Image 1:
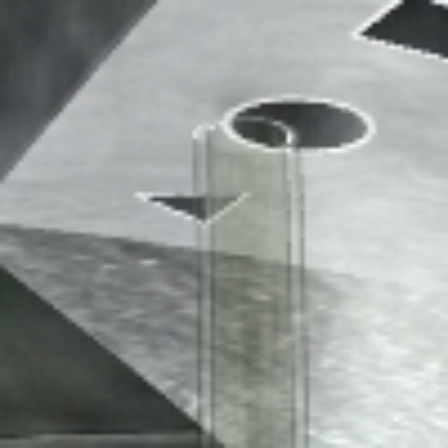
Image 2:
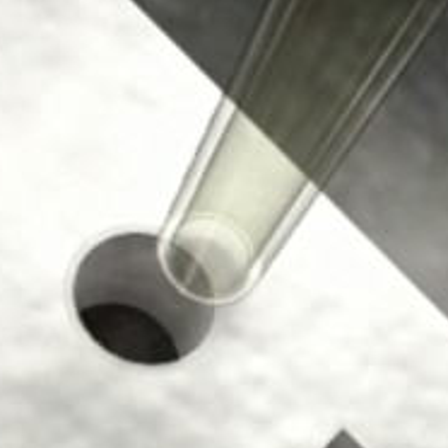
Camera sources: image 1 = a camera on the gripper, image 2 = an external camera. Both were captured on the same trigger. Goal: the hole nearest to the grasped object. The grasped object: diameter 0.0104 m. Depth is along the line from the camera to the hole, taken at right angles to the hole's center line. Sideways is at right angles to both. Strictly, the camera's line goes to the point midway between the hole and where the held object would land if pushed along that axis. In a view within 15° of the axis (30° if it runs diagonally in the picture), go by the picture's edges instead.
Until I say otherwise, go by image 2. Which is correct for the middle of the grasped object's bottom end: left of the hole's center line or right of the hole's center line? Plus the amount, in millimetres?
4 mm right
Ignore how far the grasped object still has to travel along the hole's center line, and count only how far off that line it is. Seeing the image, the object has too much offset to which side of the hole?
The right
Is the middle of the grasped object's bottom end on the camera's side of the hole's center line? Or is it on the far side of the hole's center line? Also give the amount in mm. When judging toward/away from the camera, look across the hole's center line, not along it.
6 mm to the far side
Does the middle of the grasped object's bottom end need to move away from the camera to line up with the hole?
No
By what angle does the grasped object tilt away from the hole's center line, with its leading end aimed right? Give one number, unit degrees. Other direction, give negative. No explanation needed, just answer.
-0.9
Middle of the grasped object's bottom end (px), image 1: (246, 135)
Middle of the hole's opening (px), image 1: (298, 126)
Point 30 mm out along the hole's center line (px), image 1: (306, 399)
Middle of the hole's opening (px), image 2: (145, 298)
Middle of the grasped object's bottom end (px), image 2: (209, 257)
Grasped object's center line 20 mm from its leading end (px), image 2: (265, 157)
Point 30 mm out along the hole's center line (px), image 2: (214, 142)
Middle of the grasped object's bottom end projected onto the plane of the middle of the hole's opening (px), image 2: (202, 269)
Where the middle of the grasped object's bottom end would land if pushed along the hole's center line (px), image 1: (245, 109)
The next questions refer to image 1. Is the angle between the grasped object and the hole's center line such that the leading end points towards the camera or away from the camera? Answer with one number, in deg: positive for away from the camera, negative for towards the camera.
0.9
